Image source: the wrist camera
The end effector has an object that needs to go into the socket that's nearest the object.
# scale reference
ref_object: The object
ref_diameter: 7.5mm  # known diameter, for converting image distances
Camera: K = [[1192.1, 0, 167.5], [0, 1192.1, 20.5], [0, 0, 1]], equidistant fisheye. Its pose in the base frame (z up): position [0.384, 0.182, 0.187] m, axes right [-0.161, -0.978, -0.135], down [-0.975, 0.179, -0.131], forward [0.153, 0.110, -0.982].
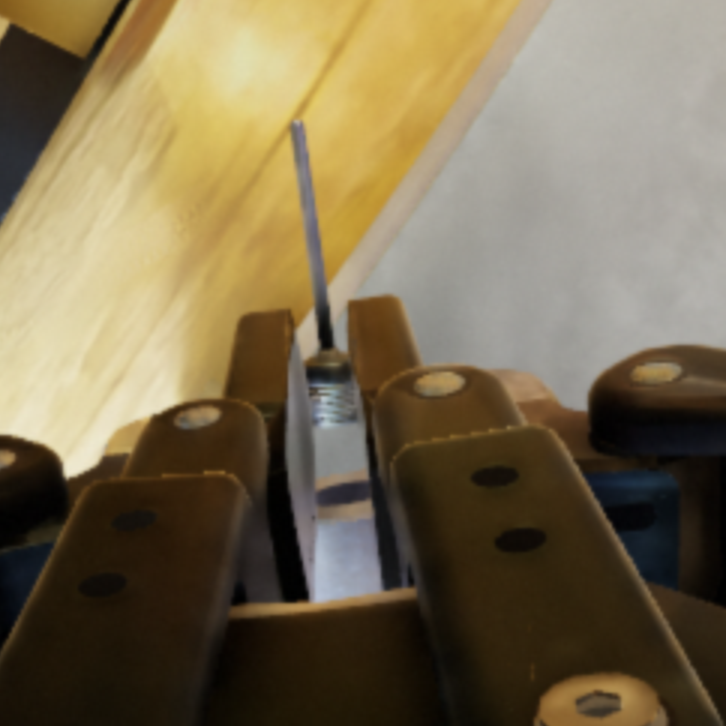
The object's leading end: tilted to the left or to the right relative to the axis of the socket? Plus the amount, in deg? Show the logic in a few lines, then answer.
Leading end at (336, 420)
30 mm back along its center line: (305, 186)
If it were straight, that would be at (298, 187)
The difference has a component of 6.8 px to the right
At about 8.05 px/mm, that's 6.8 / 8.05 = 0.8 mm
Its back end leans asin(0.8 / 30) = 2° that way, so its leading end points to the left
Answer: left, 2°

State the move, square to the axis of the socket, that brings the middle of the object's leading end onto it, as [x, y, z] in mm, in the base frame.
[0.0, 0.2, -5.3]

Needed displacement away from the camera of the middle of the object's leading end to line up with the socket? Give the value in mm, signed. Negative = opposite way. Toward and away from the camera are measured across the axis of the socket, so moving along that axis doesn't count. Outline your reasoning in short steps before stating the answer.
Leading end at (336, 420), socket at (347, 493)
Gap along the axis ≈ 11.1 mm
Pushed straight in, it lands at (349, 503)
Its miss has a component of 10.7 px nearer to the camera
Scale that way ≈ 1.99 px/mm
Offset = 10.7 / 1.99 = 5.4 mm
Answer: 5.4

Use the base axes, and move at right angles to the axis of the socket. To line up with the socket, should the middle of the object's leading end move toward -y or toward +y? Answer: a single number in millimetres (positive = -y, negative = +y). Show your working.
Move to the right ≈ 0.0 mm, along [0.00, -1.00, -0.03]
Move further from the camera ≈ 5.4 mm, along [0.00, 0.03, -1.00]
y: 0.0 × -1.0 + 5.4 × 0.03 = 0.2 mm
Answer: -0.2

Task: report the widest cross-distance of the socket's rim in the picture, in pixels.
85 px

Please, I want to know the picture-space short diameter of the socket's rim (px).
21 px

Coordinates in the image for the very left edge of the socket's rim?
(305, 499)

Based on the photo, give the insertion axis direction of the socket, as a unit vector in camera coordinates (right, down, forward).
[0.16, 0.98, -0.15]

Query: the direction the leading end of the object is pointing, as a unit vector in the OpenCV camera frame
[0.14, 0.98, -0.11]
